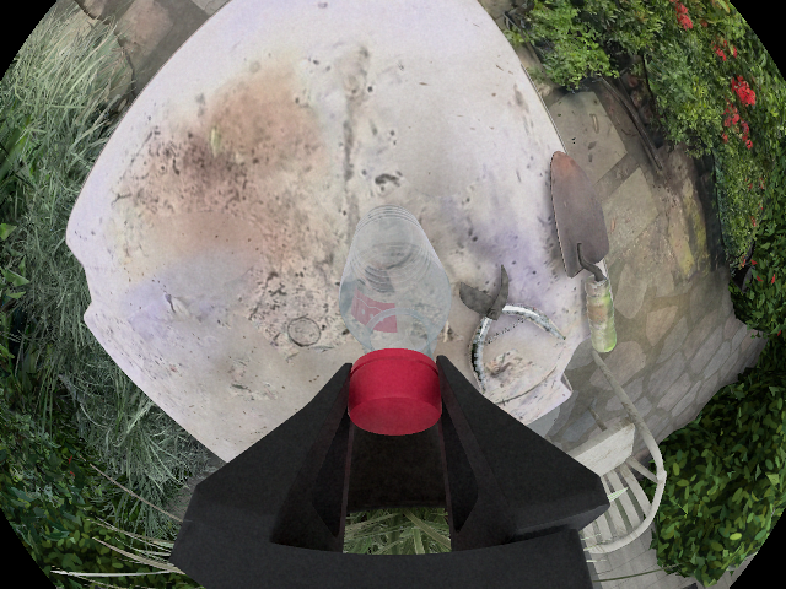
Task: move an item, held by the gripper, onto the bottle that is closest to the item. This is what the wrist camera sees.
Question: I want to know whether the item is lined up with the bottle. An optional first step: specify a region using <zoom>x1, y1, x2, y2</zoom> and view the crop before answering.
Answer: <zoom>310, 300, 460, 450</zoom>
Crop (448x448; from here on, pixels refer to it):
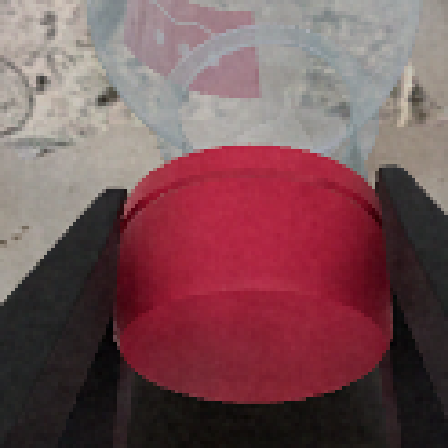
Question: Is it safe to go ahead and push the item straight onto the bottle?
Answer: Not yet. Swing the item's rear end 4° right and 15° towards the camera, pivoting on its leading end. Shift the item 3 mm right and 3 mm away from the camera. Then push it straight on.
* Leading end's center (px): x=253, y=224
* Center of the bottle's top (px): x=274, y=194
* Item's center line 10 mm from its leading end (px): x=253, y=294
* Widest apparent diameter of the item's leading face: 260 px
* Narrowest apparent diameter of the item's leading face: 144 px
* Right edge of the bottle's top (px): x=369, y=185
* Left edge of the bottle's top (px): x=179, y=202
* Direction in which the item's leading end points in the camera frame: [0.01, -0.66, 0.75]
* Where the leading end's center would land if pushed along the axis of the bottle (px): x=250, y=179
